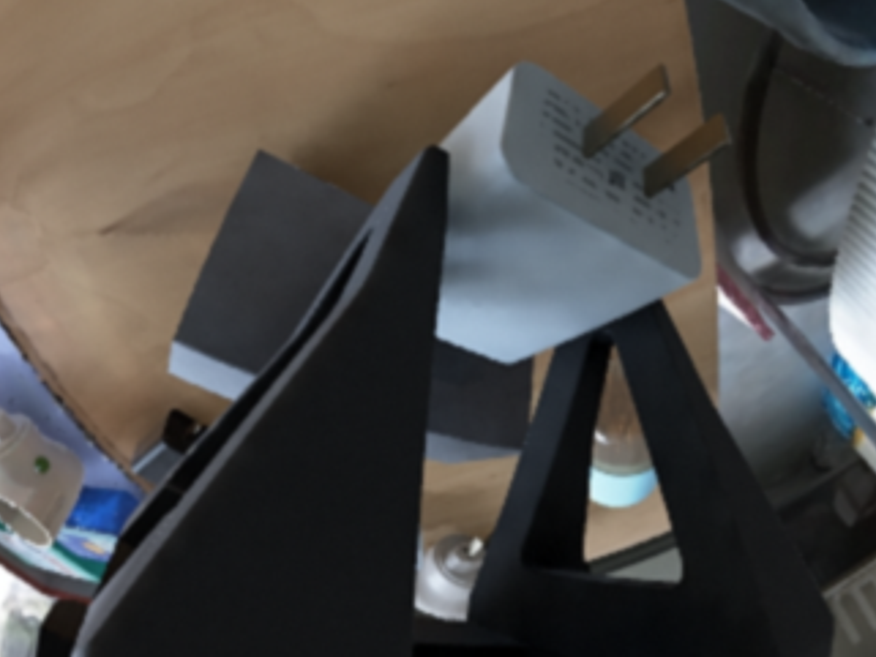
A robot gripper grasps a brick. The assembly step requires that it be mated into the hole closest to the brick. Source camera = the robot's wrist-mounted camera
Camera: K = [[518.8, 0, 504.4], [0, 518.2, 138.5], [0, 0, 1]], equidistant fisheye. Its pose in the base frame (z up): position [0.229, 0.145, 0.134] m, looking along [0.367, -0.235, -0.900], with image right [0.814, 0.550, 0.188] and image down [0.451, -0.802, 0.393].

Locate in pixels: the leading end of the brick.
(449, 286)

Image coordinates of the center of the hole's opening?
(415, 319)

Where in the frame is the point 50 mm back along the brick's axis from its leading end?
(625, 162)

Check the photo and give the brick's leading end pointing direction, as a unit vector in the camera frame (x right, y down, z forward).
[-0.58, 0.54, 0.61]

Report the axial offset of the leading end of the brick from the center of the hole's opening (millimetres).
17.5 mm

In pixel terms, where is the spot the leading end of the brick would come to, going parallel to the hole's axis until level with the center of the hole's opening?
(411, 311)

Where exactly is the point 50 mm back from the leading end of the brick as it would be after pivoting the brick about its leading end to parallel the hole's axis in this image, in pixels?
(624, 163)

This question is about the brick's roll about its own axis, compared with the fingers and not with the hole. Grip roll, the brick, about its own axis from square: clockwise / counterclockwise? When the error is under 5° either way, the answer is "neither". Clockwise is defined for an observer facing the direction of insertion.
neither

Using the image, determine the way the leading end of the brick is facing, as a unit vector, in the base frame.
[0.00, -0.90, -0.44]

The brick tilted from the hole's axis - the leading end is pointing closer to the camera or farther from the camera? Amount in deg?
0°

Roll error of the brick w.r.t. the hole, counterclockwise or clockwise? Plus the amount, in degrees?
Clockwise, 3°

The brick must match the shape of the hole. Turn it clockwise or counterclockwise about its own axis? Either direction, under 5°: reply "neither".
neither

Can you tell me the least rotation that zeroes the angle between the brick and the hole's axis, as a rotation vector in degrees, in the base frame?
[0, 0, 0]

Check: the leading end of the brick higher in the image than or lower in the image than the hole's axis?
Higher

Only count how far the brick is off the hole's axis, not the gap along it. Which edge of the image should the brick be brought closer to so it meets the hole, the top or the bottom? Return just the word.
bottom
